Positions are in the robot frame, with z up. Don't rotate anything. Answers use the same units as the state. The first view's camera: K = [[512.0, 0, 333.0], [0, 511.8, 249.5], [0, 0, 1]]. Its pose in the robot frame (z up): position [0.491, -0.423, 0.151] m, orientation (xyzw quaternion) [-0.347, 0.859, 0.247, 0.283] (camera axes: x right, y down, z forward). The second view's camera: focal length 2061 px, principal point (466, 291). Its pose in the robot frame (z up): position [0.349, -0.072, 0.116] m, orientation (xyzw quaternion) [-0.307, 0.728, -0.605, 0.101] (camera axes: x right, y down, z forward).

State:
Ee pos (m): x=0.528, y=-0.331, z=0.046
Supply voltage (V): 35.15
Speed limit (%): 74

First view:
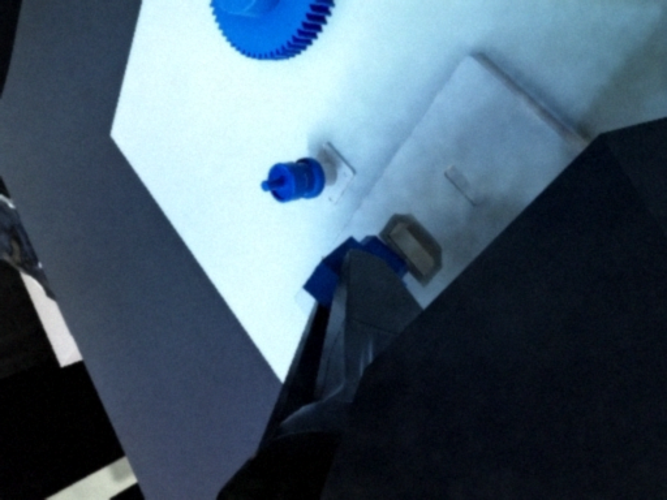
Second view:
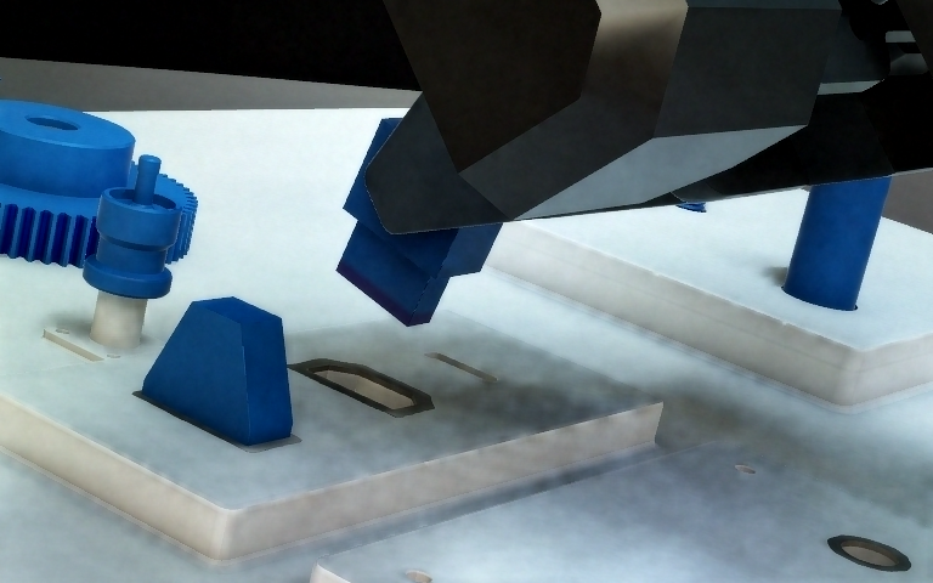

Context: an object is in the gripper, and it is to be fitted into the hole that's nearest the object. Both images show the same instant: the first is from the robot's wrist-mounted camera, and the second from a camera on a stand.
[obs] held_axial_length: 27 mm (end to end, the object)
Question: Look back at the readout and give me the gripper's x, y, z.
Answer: x=0.528, y=-0.331, z=0.046
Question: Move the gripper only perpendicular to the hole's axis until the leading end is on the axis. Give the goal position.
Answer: x=0.528, y=-0.331, z=0.046
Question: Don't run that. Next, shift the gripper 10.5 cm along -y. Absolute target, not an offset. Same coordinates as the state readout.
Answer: x=0.528, y=-0.436, z=0.046
